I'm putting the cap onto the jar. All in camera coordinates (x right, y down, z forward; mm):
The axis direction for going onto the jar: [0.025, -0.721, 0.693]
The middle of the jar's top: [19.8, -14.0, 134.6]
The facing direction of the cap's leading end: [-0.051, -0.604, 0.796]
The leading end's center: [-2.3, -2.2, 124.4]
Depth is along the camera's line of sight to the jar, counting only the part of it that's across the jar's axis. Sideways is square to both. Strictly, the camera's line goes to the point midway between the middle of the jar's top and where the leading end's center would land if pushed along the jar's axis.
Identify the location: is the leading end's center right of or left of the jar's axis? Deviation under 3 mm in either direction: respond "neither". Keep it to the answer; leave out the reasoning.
Left

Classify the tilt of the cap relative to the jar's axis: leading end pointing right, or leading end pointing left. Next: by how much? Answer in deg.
Left, 5°

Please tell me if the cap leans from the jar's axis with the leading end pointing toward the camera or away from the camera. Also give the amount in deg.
Away, 9°
